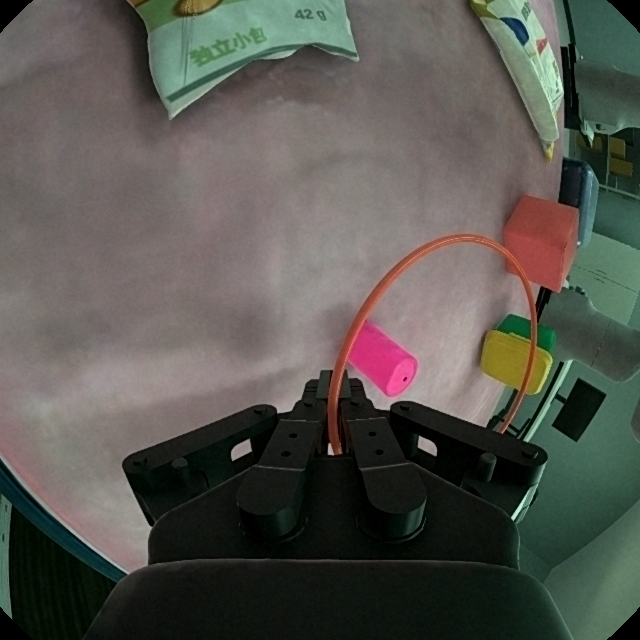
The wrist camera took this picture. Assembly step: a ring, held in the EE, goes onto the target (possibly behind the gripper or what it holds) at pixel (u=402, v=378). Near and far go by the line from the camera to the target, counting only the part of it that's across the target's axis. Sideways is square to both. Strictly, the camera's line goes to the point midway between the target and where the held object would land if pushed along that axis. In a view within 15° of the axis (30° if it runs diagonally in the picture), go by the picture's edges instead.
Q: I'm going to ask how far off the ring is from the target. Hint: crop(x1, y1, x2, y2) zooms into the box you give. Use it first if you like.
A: crop(280, 140, 640, 500)
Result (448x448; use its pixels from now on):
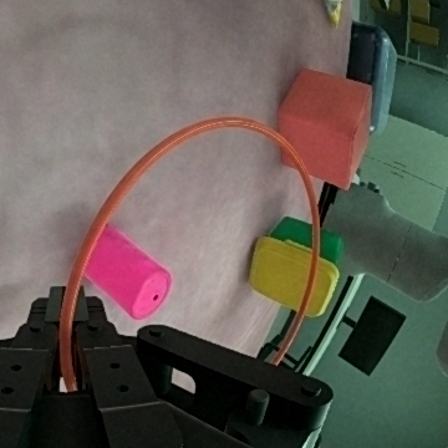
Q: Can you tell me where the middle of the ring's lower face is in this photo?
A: x=222, y=299
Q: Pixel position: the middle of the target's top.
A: x=152, y=296
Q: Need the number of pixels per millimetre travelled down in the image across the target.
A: 2.1
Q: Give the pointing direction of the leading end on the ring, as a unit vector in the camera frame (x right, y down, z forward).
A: [-0.33, -0.20, 0.92]
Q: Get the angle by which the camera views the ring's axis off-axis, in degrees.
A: 52
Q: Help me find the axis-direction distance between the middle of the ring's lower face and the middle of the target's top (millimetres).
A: 33
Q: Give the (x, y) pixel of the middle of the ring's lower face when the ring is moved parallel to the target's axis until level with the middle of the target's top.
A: x=167, y=263
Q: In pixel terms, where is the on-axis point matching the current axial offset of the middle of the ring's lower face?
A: x=204, y=334
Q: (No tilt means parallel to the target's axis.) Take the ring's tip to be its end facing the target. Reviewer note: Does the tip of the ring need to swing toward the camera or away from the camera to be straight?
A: The tip needs to swing 19° toward the camera.
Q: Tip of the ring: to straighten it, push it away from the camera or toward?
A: Toward
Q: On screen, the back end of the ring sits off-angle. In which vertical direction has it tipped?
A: Up
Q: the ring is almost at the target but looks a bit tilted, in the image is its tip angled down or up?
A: its tip is angled down.
